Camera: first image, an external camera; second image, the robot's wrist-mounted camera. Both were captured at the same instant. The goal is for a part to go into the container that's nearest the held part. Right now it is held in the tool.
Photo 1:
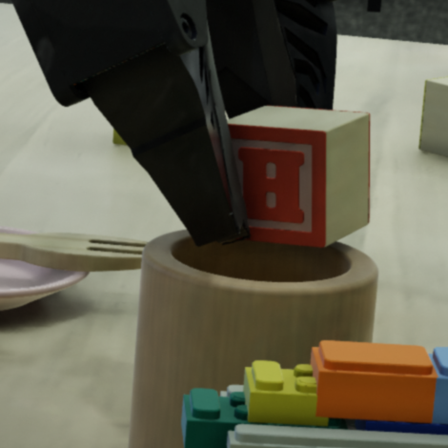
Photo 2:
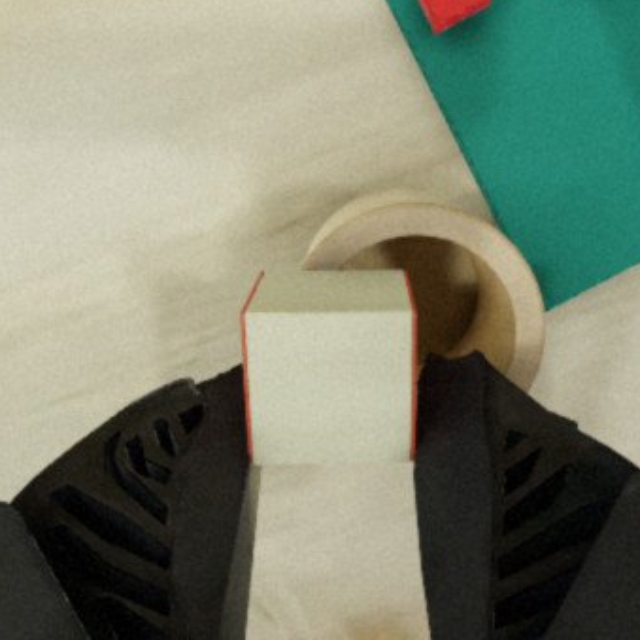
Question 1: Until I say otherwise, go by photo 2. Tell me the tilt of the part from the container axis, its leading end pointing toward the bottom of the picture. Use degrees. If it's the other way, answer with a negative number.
-5.2
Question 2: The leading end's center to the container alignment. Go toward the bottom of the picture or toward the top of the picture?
down
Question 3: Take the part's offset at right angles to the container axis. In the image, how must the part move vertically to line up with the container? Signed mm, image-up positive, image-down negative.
-1 mm
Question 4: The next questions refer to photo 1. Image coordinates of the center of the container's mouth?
(261, 256)
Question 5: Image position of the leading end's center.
(294, 230)
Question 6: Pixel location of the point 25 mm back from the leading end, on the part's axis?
(294, 133)
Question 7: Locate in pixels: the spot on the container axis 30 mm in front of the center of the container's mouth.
(270, 137)
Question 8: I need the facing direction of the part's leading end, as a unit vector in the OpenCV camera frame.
[0.00, 0.98, 0.18]
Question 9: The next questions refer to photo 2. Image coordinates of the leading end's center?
(335, 335)
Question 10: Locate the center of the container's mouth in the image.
(415, 336)
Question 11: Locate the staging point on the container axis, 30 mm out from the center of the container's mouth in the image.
(429, 378)
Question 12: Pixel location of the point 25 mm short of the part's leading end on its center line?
(331, 382)
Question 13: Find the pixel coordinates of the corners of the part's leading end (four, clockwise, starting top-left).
(261, 270), (406, 269), (405, 396), (268, 398)
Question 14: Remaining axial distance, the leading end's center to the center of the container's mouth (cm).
0.3 cm
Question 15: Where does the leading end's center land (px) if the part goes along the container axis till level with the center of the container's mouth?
(335, 331)
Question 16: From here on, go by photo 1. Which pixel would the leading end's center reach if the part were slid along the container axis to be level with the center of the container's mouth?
(293, 242)
